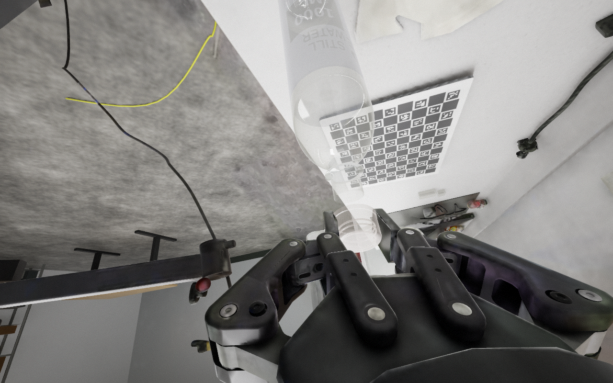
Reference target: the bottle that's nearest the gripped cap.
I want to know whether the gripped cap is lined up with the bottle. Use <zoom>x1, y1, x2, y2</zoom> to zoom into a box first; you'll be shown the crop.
<zoom>280, 140, 420, 280</zoom>
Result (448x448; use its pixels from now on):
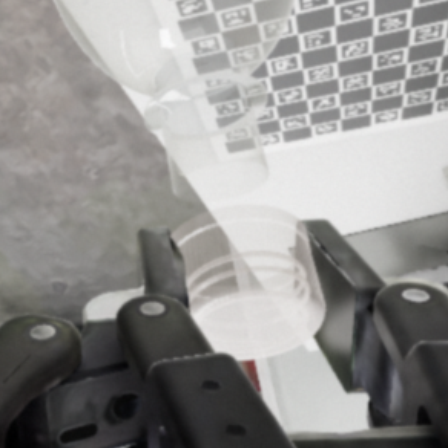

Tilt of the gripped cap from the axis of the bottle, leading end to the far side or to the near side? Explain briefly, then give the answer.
If it were straight, the gripped cap would be seen about 72° from end-on
It's seen about 56° from end-on
Its rear end leans 72 - 56 = 16° to the near side, so its leading end points to the far side
Answer: Far side

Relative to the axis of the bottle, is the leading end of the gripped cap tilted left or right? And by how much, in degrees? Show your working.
Leading end at [235, 248]
10 mm back along its center line: [242, 287]
If it were straight, that would be at [244, 292]
The difference has a component of 0.8 px left
At about 4.83 px/mm, that's 0.8 / 4.83 = 0.2 mm
Its rear end leans asin(0.2 / 10) = 1° that way, so its leading end points right
Answer: Right, 1°

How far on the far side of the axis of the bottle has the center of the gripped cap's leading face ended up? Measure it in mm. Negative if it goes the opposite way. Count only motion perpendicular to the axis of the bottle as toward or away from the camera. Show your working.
Leading end at [235, 248], bottle at [206, 116]
Gap along the axis ≈ 38.9 mm
Pushed straight on, it lands at [202, 95]
Its miss has a component of 20.8 px to the near side
Scale that way ≈ 1.93 px/mm
Offset = 20.8 / 1.93 = 10.8 mm
Answer: -10.8

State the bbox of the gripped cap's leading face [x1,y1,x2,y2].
[163, 204, 307, 286]

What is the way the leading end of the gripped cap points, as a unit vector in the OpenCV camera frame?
[-0.03, -0.75, 0.66]

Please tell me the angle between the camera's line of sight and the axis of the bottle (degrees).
62°

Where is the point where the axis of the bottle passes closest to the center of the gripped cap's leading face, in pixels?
[238, 262]
